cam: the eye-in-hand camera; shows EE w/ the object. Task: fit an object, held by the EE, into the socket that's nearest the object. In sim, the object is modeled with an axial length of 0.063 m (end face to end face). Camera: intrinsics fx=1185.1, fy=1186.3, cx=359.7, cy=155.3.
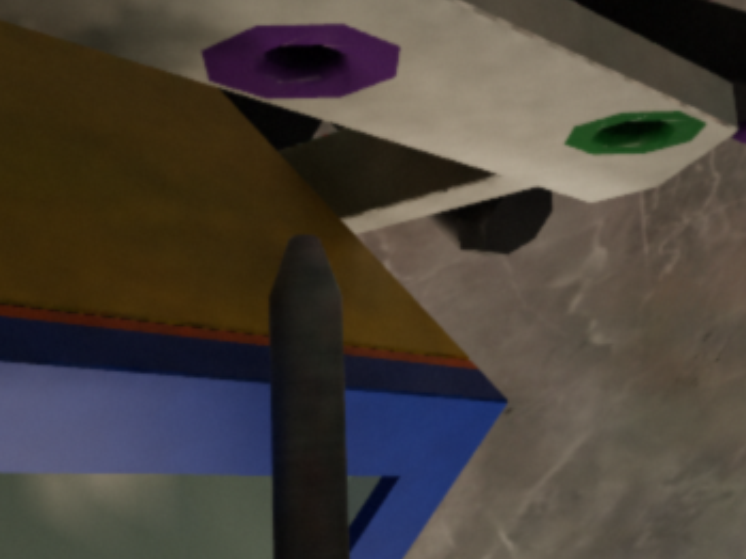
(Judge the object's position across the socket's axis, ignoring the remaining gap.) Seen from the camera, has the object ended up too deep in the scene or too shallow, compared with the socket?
Too shallow
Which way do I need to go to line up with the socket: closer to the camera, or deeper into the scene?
Deeper into the scene.
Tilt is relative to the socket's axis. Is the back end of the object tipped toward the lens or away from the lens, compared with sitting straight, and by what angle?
Away from the lens, 8°
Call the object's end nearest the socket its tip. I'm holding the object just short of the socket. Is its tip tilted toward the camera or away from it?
Toward the camera.
